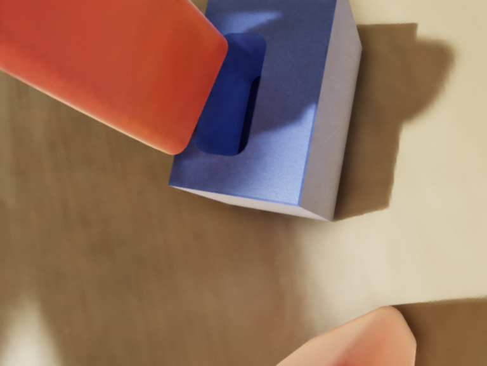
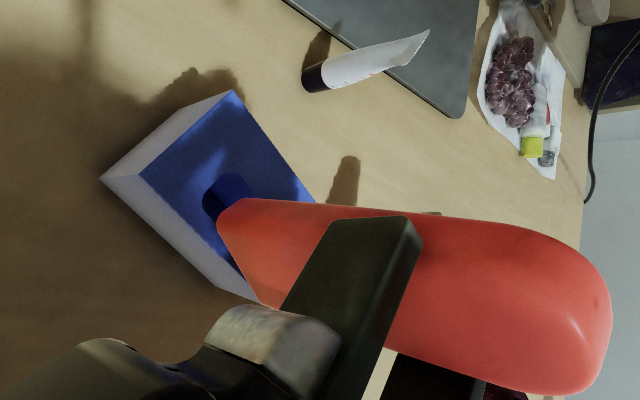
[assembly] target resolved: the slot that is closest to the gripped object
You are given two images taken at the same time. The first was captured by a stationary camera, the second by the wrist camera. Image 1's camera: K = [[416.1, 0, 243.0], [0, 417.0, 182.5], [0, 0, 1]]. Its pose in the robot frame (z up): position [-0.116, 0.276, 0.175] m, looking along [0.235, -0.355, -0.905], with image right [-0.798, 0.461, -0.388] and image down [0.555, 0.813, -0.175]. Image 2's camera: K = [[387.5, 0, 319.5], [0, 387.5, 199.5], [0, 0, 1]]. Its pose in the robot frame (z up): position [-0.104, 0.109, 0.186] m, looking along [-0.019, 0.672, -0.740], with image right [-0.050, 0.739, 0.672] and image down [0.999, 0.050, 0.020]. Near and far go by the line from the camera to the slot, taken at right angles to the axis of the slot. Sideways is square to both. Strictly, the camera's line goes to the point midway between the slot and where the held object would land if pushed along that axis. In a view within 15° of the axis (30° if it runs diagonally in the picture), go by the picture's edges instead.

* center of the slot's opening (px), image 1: [230, 92]
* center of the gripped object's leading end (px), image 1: [186, 92]
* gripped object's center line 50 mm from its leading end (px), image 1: [74, 8]
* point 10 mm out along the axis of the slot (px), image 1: [217, 81]
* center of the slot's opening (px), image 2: [249, 222]
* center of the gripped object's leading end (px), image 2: [256, 252]
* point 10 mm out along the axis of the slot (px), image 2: [263, 224]
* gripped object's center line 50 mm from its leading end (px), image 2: [351, 273]
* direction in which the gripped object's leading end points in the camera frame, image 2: [-0.66, -0.01, 0.75]
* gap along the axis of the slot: 11.7 mm
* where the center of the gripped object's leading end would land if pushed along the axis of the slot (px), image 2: [241, 249]
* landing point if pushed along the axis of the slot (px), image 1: [202, 104]

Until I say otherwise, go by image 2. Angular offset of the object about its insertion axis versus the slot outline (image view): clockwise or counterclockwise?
clockwise

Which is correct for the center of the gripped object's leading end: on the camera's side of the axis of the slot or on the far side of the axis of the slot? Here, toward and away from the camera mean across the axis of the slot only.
camera's side

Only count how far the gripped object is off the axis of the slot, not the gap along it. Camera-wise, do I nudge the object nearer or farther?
farther

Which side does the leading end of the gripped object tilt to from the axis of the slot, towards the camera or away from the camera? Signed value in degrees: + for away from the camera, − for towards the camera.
1

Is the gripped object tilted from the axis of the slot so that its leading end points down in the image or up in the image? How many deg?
0°

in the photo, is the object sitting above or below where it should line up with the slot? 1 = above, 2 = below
2

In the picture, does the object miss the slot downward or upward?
It misses downward in the picture.

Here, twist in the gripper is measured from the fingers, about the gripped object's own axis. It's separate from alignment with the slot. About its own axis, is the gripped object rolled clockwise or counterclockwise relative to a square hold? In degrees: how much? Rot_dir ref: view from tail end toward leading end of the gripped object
clockwise, 14°
